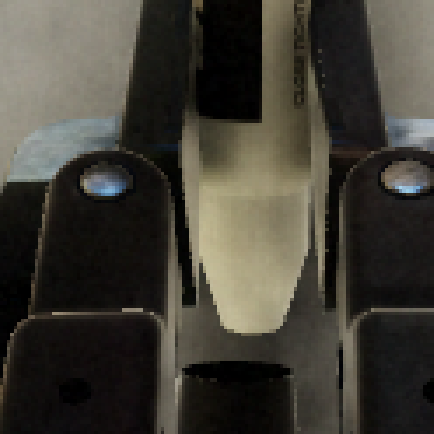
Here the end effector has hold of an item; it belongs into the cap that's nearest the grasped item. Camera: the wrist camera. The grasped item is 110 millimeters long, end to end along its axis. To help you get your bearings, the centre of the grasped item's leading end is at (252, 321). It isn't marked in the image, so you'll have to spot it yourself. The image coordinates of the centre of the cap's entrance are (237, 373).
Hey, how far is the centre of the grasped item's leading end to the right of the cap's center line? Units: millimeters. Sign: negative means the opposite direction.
2
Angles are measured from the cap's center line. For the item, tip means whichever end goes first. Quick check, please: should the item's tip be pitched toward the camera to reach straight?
Yes
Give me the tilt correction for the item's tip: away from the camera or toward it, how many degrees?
Toward the camera, 14°
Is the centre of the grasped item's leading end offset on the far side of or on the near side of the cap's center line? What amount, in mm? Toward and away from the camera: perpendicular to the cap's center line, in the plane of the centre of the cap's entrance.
Unclear from this view: probably between 5 mm to the near side and 6 mm to the far side. I'd look again from closer, or from another side.
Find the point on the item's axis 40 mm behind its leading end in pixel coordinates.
(255, 17)
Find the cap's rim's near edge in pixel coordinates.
(236, 383)
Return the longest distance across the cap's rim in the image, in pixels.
109 px
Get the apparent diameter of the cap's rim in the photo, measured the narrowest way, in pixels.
20 px
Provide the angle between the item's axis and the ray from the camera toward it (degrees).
68°
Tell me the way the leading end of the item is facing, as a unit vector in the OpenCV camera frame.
[-0.01, 0.99, 0.10]
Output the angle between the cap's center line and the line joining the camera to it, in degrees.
80°
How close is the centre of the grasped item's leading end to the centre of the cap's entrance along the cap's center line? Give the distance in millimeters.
7 mm
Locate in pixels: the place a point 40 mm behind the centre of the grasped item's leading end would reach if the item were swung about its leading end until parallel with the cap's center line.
(256, 15)
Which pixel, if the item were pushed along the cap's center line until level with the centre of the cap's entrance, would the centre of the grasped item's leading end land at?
(251, 375)
